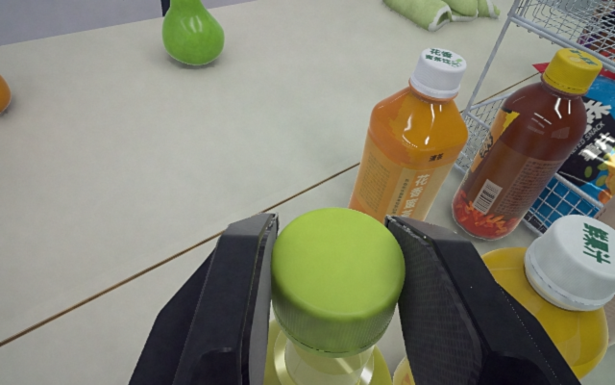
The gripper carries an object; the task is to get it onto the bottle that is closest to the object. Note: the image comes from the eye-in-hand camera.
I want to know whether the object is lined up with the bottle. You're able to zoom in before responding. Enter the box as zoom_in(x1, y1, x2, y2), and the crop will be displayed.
zoom_in(220, 195, 410, 385)
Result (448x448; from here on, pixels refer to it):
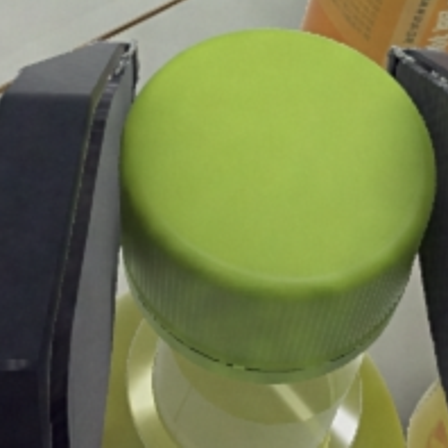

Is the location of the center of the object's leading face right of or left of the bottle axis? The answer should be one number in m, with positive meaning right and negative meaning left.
-0.003

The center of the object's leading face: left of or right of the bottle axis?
left

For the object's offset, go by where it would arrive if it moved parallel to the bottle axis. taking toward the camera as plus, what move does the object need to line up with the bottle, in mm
-3 mm

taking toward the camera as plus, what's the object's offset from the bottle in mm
+3 mm

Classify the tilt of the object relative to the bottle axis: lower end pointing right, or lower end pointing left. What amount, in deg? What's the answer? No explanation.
right, 4°

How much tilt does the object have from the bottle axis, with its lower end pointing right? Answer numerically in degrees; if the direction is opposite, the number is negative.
+4

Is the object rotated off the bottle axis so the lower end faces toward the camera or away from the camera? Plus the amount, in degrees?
away, 3°

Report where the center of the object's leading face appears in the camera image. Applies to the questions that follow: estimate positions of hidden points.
(263, 243)

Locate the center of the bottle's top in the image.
(265, 320)

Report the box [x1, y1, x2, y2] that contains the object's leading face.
[121, 126, 405, 386]

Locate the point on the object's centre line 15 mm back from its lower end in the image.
(275, 161)

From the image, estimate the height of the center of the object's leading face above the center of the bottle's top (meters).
0.020 m

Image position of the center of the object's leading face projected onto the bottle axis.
(296, 232)

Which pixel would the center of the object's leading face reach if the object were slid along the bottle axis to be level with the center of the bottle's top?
(236, 331)
